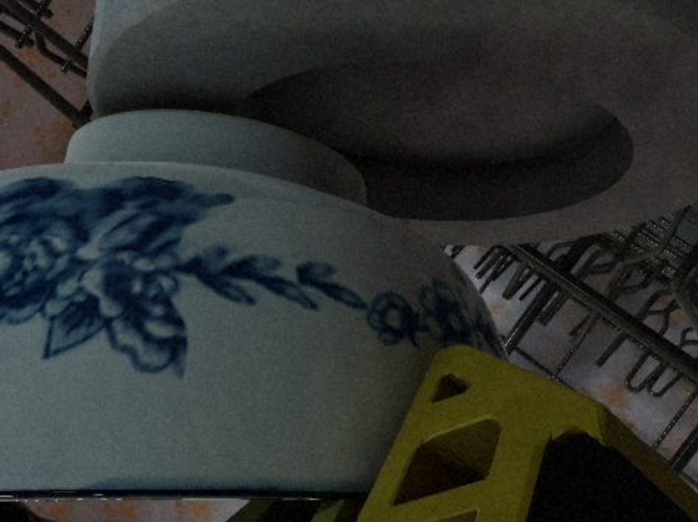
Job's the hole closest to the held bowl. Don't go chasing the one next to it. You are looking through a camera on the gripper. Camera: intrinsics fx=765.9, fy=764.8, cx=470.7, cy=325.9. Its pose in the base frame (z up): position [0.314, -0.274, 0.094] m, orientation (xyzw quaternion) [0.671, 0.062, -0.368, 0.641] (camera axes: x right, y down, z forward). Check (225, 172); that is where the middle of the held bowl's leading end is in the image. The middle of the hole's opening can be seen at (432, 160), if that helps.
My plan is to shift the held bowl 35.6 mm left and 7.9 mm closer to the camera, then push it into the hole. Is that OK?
Not yet. That move goes the wrong way. Move the held bowl 35.6 mm right and 7.9 mm closer to the camera. Then push it straight in.
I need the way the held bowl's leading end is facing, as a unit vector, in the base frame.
[-0.60, -0.02, -0.80]
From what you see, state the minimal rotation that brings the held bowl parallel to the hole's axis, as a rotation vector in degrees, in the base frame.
[1, -1, -1]
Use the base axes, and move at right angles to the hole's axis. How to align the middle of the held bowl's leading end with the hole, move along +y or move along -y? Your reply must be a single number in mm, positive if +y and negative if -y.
-13.7
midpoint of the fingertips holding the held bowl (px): (467, 377)
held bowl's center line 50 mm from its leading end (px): (196, 459)
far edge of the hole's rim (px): (408, 219)
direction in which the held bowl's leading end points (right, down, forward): [0.03, -0.98, 0.20]
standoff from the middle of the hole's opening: 3.1 mm
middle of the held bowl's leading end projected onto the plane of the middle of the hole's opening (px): (227, 155)
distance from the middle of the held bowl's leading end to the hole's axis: 36.5 mm
